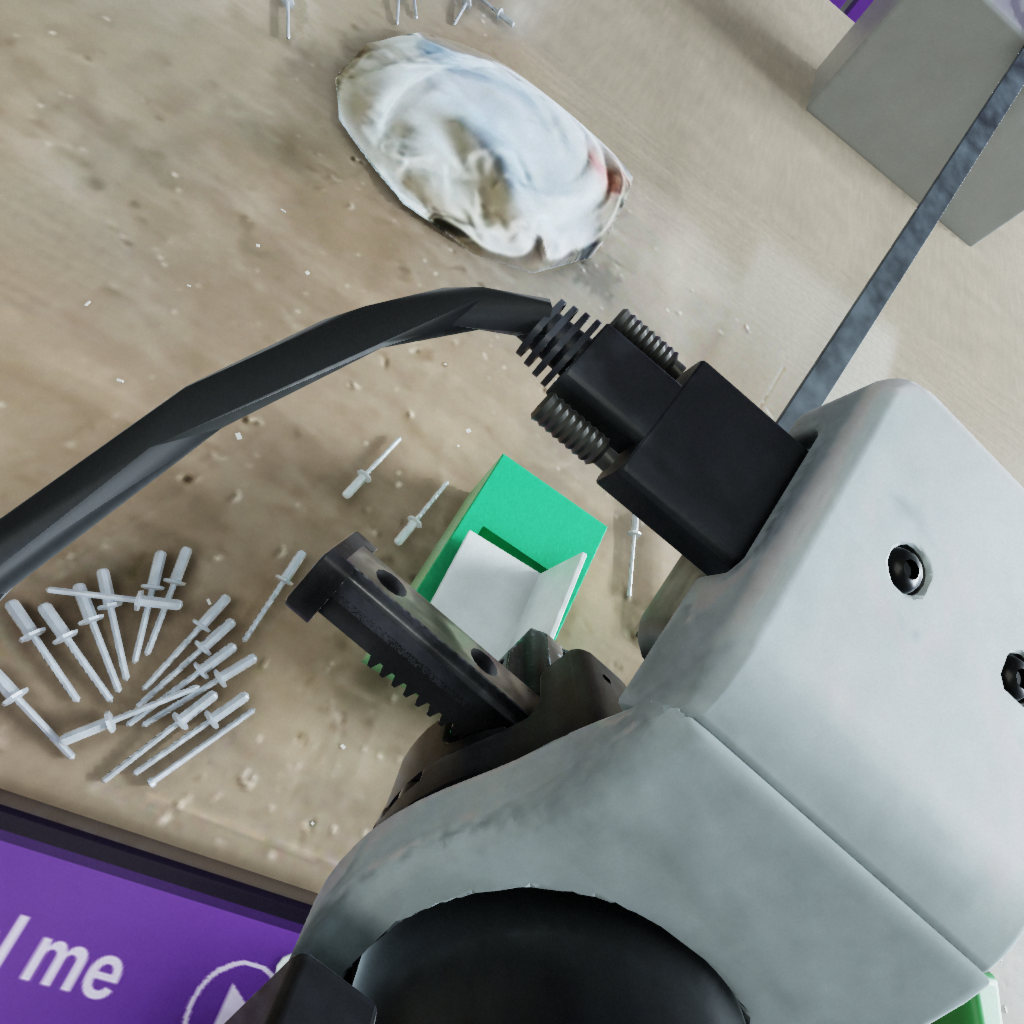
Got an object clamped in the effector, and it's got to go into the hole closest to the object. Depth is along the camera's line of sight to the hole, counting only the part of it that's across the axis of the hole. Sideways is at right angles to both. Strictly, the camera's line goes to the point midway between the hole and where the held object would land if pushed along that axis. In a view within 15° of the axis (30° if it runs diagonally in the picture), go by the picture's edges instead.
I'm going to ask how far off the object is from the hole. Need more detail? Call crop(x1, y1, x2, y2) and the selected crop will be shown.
crop(320, 470, 640, 790)
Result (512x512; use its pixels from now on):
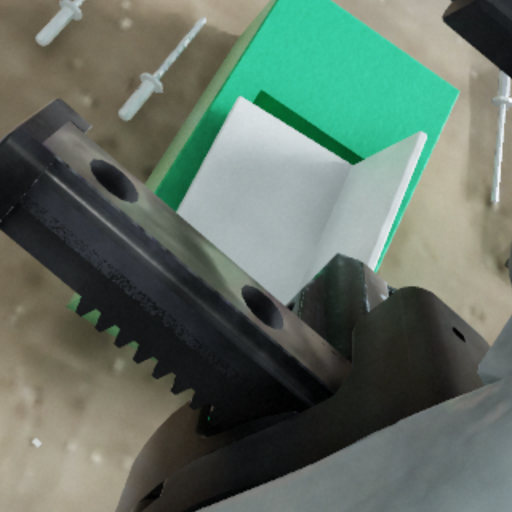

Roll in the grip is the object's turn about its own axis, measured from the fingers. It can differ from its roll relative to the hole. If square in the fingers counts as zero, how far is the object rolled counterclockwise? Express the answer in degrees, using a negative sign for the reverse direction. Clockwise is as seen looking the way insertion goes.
10

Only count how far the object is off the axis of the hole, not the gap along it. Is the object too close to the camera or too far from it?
Too close

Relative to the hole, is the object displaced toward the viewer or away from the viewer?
Toward the viewer

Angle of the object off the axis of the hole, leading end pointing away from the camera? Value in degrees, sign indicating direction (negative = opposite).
-1

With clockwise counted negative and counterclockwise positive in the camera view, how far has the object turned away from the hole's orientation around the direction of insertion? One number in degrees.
+3°

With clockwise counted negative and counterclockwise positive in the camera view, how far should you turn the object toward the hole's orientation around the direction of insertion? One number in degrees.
-3°
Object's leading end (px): [260, 210]
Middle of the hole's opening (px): [279, 200]
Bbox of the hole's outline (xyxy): [171, 89, 375, 320]
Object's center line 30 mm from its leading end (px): [314, 183]
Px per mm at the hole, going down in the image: 4.3
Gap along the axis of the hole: 4.2 mm
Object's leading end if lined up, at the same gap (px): [286, 196]
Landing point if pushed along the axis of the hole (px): [254, 214]
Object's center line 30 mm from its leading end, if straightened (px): [310, 181]
